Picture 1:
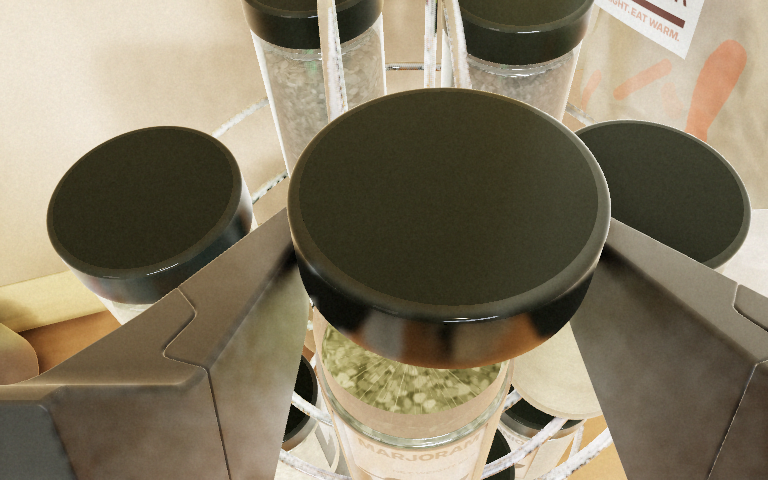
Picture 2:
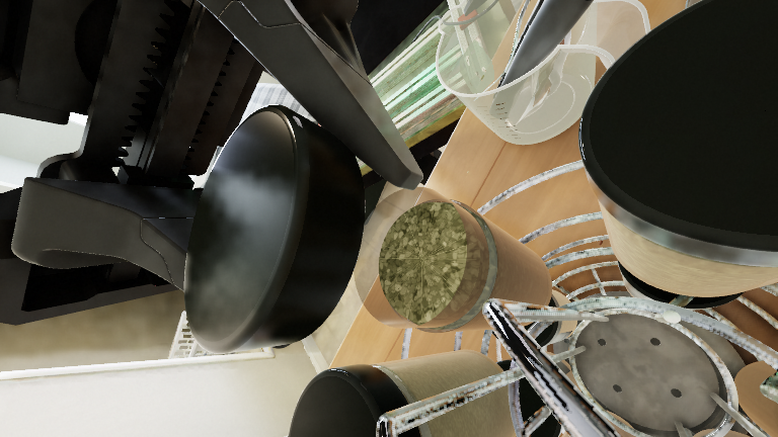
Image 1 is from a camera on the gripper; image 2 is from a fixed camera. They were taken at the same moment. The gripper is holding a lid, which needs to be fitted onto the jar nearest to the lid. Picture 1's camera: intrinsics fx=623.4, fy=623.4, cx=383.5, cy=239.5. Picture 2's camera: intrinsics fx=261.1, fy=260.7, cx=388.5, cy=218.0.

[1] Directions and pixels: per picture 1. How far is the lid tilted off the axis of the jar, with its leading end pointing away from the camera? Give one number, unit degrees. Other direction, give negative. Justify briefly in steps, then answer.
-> Leading end at [442, 239]
10 mm back along its center line: [445, 193]
If it were straight, that would be at [444, 198]
The difference has a component of 5.0 px further from the camera
At about 5.56 px/mm, that's 5.0 / 5.56 = 0.9 mm
Its tail end leans asin(0.9 / 10) = 5° that way, so its leading end points nearer to the camera
So: -5
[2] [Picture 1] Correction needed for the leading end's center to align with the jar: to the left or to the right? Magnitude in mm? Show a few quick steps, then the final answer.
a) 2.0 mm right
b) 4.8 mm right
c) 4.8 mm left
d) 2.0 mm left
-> Leading end at [442, 239], jar at [414, 339]
Gap along the axis ≈ 41.8 mm
Pushed straight on, it lands at [436, 352]
Its miss has a component of 22.9 px to the right
Scale that way ≈ 4.76 px/mm
Offset = 22.9 / 4.76 = 4.8 mm
So: c
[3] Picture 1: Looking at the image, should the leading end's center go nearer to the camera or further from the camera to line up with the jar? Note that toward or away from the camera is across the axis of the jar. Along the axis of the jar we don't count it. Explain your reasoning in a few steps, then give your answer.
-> Picture 1: leading end at [442, 239], jar at [414, 339]
Picture 2: leading end at [290, 230], jar at [421, 258]
Let g be the gap along the axis, d the offset away from picture 1's camera, and s the offset to the right in picture 1
s ≈ 4.8 mm
In picture 1 it looks 15.1 mm out along the axis: 0.43 g + 0.9 d - 0.04 s = 15.1
In picture 2 it looks 28.6 mm out along the axis: 0.58 g - 0.68 d + 0.45 s = 28.6
Solving: g = 42.0 mm, d = -3.1 mm
So: further
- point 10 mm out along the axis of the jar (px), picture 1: [413, 317]
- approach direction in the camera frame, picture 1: [0.05, 0.57, 0.82]
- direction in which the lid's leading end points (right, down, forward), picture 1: [0.03, 0.64, 0.77]
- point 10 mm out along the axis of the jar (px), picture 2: [402, 252]
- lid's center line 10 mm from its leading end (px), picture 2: [242, 220]
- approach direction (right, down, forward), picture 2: [0.65, 0.28, 0.70]
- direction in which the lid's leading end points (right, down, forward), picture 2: [0.62, 0.22, 0.75]
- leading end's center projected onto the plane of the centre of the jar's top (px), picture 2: [407, 261]
